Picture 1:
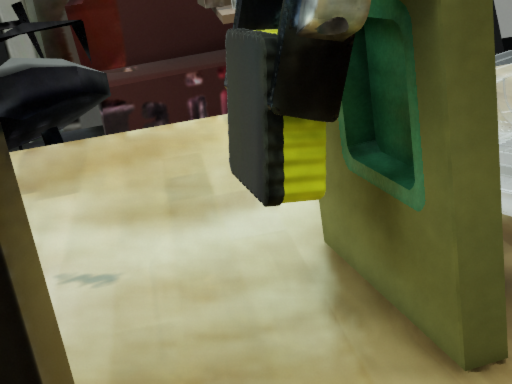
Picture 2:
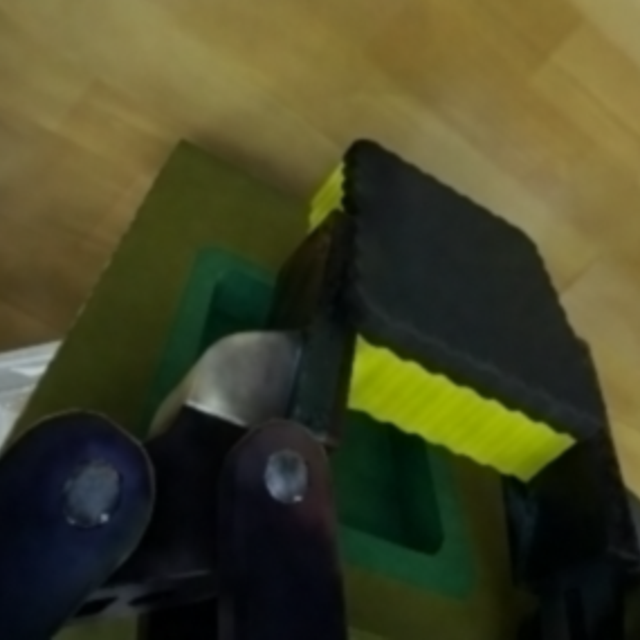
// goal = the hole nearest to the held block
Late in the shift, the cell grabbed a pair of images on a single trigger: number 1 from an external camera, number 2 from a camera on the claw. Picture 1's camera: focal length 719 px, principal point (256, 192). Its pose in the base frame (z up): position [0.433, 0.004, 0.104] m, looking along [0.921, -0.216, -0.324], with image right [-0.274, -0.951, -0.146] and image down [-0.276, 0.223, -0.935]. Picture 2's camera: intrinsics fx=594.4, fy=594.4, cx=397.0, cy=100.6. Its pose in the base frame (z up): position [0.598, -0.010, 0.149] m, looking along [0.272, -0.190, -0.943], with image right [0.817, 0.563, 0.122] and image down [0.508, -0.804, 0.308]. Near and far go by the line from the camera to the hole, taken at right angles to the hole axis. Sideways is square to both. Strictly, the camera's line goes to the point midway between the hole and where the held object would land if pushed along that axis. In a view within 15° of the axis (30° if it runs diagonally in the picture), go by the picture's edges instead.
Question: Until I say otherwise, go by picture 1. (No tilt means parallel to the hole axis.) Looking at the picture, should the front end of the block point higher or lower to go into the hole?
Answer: higher
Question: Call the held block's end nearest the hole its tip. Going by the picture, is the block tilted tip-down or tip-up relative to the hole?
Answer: tip-down
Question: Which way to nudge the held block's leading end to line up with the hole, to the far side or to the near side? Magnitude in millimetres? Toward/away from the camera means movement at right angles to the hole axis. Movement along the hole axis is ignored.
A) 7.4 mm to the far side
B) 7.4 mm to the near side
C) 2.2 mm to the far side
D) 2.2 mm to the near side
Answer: B
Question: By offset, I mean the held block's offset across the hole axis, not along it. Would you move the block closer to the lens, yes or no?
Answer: Yes
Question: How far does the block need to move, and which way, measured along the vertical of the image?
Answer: 1.0 mm toward the bottom
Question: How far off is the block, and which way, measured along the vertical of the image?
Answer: 1.0 mm toward the top
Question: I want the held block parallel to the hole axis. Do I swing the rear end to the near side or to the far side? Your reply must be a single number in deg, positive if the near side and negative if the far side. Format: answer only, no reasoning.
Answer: -1
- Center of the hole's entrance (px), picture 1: (371, 97)
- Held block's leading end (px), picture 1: (300, 109)
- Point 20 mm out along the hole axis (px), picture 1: (314, 109)
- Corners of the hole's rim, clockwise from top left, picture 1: (332, 13), (401, 20), (416, 194), (348, 155)
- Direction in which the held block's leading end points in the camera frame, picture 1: [0.97, -0.09, 0.24]
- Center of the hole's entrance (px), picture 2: (318, 391)
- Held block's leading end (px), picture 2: (410, 324)
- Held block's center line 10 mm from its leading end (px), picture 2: (440, 292)
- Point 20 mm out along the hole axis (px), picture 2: (373, 319)
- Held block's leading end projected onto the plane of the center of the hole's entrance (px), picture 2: (349, 402)
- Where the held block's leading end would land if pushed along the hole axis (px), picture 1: (362, 96)
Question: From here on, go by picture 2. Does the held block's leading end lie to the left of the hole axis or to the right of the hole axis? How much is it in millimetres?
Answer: 6.2 mm right
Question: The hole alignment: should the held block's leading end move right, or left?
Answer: Left
